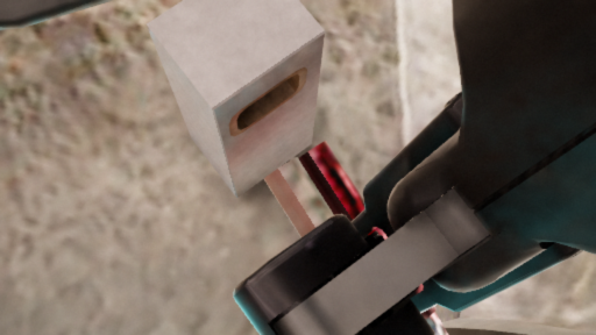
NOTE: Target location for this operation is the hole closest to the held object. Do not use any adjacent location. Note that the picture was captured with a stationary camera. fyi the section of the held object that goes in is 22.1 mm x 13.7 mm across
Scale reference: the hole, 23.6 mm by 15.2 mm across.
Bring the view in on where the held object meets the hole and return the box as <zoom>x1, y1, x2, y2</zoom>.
<zoom>190, 30, 390, 230</zoom>
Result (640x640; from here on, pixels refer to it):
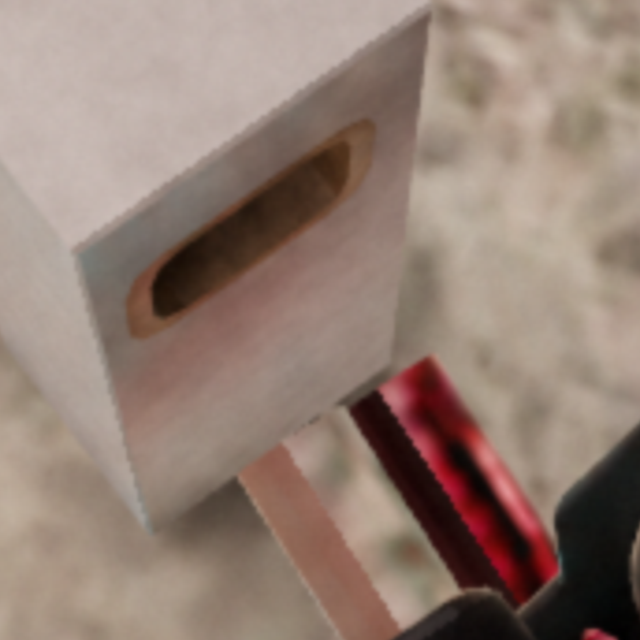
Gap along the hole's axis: 15.6 mm
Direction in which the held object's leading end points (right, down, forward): [-0.54, -0.84, 0.03]
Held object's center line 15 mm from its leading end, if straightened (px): (427, 530)
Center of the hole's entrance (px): (251, 231)
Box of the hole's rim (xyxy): [151, 140, 351, 319]
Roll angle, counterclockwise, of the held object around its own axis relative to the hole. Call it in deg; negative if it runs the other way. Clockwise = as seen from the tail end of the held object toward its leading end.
-18
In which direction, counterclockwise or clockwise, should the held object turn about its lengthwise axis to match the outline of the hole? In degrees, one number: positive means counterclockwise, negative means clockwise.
18
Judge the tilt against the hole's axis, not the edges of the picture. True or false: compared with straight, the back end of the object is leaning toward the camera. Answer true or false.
false
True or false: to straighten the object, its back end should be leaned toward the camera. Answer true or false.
true
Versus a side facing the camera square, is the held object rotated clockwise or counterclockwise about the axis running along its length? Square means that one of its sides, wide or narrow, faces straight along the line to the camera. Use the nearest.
Clockwise
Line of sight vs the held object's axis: 87 deg
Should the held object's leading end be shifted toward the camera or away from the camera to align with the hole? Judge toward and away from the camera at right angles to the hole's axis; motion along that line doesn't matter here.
Toward
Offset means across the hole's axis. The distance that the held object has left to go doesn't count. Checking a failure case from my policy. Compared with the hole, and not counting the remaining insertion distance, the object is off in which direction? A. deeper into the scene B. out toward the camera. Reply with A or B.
A
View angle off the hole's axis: 72 deg
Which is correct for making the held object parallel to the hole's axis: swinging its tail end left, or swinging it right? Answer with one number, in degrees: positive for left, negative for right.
-6
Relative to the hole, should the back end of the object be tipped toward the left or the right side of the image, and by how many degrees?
Toward the right side, 6 degrees
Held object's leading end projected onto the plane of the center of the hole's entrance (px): (240, 294)
